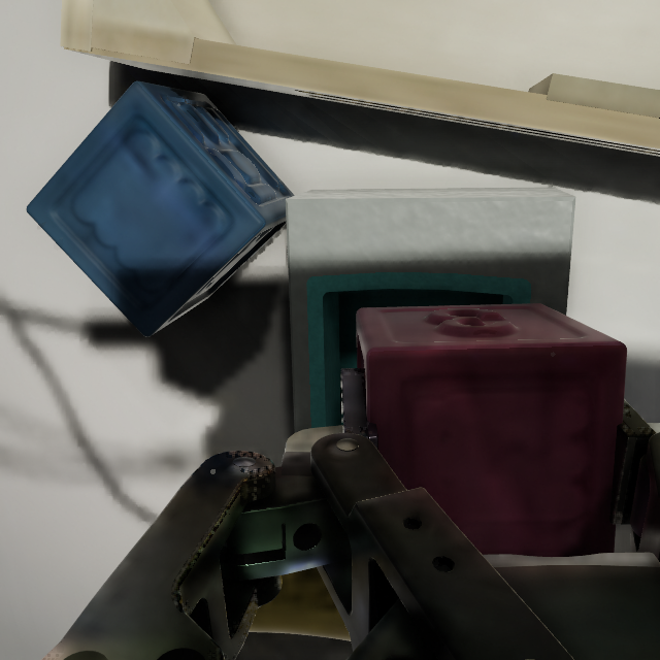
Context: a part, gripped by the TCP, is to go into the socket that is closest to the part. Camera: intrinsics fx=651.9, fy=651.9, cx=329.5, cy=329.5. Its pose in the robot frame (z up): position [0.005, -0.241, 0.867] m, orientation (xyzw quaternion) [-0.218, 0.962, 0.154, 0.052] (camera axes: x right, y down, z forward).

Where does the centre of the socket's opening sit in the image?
[414, 381]
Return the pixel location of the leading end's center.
[448, 395]
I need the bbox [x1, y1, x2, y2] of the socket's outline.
[322, 287, 513, 471]
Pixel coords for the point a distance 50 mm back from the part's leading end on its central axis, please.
[491, 463]
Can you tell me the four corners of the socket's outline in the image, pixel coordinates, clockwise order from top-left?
[322, 287], [513, 290], [503, 471], [326, 460]
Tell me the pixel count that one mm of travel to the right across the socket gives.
3.2
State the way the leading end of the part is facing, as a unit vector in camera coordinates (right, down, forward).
[0.00, -0.19, 0.98]
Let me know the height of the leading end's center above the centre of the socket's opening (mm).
14.7 mm
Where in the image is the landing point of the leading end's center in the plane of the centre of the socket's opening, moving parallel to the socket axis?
[448, 377]
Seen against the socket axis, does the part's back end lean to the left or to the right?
Right
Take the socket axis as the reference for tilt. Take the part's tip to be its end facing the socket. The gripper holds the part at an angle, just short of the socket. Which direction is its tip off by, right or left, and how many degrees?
Left, 10 degrees
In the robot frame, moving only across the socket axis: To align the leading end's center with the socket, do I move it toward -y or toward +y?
+y
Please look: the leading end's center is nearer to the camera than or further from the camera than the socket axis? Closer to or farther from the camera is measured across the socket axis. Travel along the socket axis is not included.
Nearer
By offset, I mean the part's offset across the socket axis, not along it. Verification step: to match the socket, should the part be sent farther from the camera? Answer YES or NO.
YES
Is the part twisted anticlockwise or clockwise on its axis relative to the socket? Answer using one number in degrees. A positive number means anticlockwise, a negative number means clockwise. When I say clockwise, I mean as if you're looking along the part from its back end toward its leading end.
1
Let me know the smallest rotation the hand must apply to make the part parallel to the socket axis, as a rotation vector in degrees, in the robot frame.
[-9, 7, 0]
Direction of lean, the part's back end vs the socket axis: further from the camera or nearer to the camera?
Nearer
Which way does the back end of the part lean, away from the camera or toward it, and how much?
Toward the camera, 5 degrees.
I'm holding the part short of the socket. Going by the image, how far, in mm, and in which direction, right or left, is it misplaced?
10.4 mm, right
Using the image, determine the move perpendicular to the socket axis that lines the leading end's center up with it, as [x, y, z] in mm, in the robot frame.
[8.8, 5.8, 0.0]
